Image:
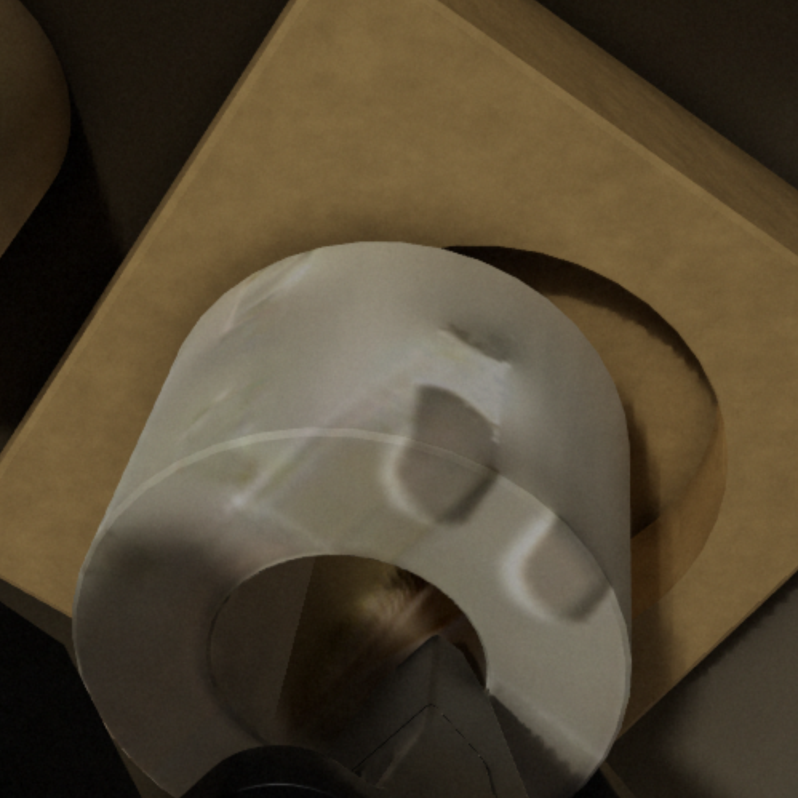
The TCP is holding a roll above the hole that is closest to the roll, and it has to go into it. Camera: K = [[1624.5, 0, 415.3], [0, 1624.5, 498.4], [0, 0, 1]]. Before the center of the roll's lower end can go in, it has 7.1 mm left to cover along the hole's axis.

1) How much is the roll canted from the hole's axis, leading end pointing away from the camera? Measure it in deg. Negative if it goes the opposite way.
-1
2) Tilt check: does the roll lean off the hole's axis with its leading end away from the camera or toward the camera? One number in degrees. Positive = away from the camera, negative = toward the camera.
-1
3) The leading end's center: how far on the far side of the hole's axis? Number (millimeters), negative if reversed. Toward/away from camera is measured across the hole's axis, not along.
-4.4
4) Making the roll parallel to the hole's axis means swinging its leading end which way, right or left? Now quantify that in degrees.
Left, 1°
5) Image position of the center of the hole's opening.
[480, 468]
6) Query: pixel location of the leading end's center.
[392, 456]
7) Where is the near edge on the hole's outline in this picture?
[518, 248]
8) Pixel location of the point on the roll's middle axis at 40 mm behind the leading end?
[349, 658]
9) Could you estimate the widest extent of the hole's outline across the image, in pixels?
488 px
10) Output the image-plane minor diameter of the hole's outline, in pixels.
408 px
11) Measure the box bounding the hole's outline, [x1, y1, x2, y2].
[240, 245, 728, 657]
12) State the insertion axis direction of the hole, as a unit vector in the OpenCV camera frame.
[0.09, -0.56, 0.82]
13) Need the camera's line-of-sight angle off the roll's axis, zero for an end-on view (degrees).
34°
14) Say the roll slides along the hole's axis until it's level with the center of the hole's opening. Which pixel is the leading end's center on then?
[398, 427]
